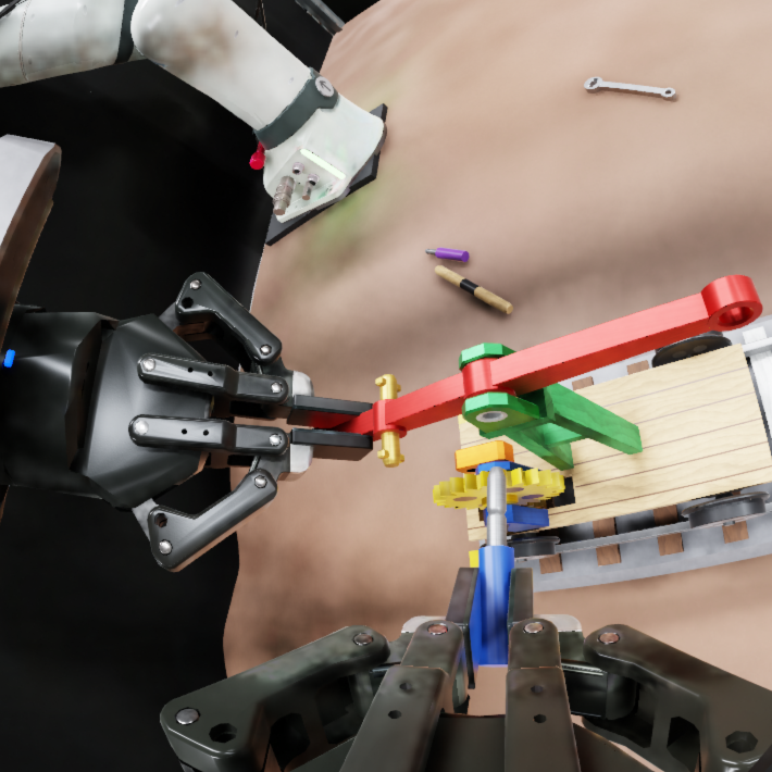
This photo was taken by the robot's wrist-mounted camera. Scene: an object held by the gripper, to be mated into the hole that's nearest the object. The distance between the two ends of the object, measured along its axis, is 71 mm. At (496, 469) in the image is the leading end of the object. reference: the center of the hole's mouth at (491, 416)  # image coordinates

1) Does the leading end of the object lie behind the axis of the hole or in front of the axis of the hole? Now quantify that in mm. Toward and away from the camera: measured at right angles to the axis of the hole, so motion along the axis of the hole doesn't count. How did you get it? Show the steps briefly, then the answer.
Leading end at (496, 469), hole at (491, 416)
Gap along the axis ≈ 20.2 mm
Pushed straight in, it lands at (491, 418)
Its miss has a component of 1.6 px away from the viewer
Scale that way ≈ 0.88 px/mm
Offset = 1.6 / 0.88 = 1.8 mm
Final answer: behind, 1.8 mm
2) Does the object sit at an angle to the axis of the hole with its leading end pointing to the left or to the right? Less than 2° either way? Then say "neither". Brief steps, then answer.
Leading end at (496, 469)
50 mm back along its center line: (497, 602)
If it were straight, that would be at (511, 604)
The difference has a component of 13.8 px to the left
At about 2.92 px/mm, that's 13.8 / 2.92 = 4.7 mm
Its rear end leans asin(4.7 / 50) = 5° that way, so its leading end points to the right
Final answer: right
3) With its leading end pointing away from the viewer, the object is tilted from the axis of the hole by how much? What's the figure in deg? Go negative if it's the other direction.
+13
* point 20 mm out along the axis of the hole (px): (496, 467)
